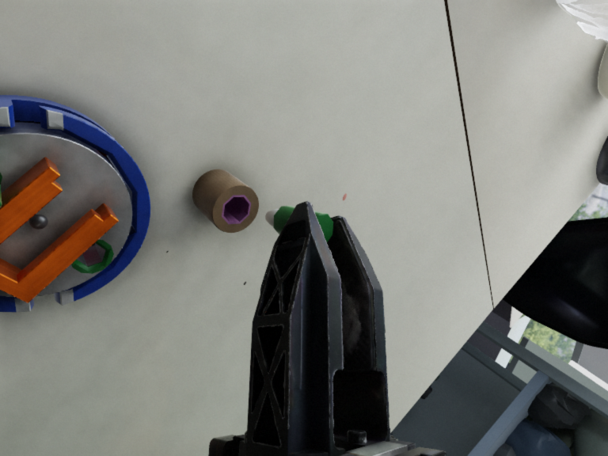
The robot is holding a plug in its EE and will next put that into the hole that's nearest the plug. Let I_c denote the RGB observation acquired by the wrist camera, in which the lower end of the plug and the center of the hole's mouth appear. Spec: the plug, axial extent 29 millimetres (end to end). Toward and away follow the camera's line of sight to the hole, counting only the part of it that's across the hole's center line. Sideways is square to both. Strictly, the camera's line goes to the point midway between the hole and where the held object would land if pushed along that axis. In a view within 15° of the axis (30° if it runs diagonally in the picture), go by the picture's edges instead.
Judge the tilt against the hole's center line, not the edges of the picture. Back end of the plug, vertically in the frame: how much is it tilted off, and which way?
14°, up
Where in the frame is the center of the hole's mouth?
(236, 209)
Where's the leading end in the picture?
(269, 216)
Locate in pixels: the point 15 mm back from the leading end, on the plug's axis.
(295, 223)
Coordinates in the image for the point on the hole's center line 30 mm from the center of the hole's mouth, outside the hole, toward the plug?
(273, 240)
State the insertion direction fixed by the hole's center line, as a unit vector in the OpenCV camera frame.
[-0.59, -0.42, 0.69]
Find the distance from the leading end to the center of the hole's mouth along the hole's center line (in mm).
20.8
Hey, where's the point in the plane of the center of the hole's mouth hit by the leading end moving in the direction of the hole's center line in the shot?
(244, 197)
